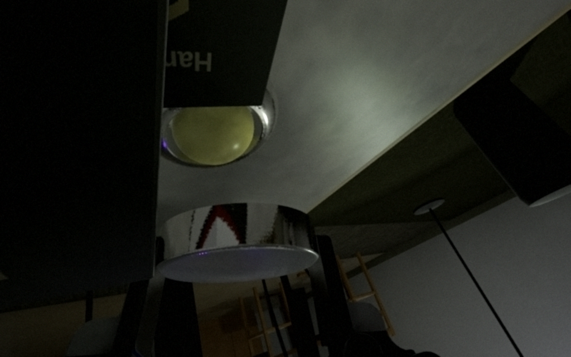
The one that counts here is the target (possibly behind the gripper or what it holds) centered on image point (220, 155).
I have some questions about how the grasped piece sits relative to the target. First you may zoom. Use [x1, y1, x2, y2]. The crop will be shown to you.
[120, 50, 380, 310]
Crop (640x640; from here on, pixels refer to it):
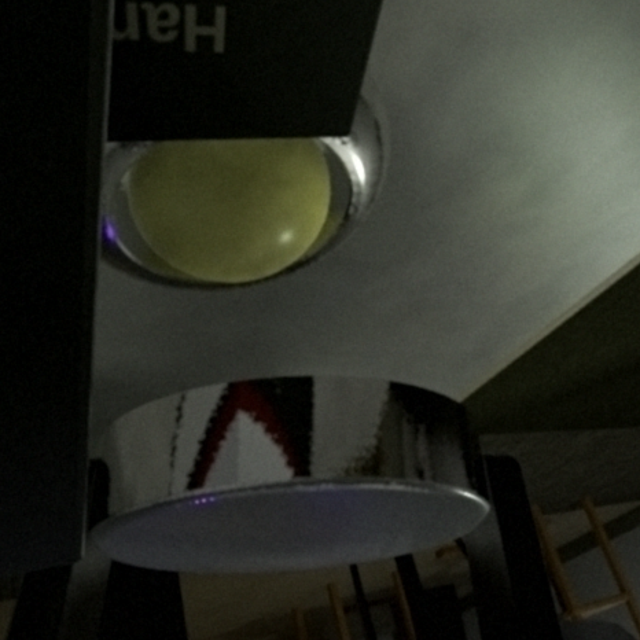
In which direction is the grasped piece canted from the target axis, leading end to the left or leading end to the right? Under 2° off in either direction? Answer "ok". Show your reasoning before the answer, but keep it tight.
Leading end at (296, 450)
10 mm back along its center line: (298, 508)
If it were straight, that would be at (309, 505)
The difference has a component of 12.1 px to the left
At about 6.13 px/mm, that's 12.1 / 6.13 = 2.0 mm
Its rear end leans asin(2.0 / 10) = 12° that way, so its leading end points to the right
So: right
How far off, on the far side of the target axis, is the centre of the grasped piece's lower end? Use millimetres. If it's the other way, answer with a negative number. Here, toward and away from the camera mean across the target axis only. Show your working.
Leading end at (296, 450), target at (248, 258)
Gap along the axis ≈ 42.8 mm
Pushed straight on, it lands at (249, 257)
Its miss has a component of 1.3 px nearer to the camera
Scale that way ≈ 2.97 px/mm
Offset = 1.3 / 2.97 = 0.4 mm
So: -0.4
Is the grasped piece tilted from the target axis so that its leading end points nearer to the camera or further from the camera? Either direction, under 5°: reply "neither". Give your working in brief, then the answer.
Leading end at (296, 450)
10 mm back along its center line: (298, 508)
If it were straight, that would be at (309, 505)
The difference has a component of 0.7 px further from the camera
At about 1.74 px/mm, that's 0.7 / 1.74 = 0.4 mm
Its rear end leans asin(0.4 / 10) = 2° that way, so its leading end points nearer to the camera
So: neither
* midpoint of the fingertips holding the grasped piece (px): (299, 457)
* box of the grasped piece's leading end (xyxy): [98, 375, 475, 498]
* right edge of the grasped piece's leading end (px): (475, 436)
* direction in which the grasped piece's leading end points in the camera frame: [-0.10, -0.87, 0.47]
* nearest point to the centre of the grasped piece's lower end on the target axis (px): (294, 451)
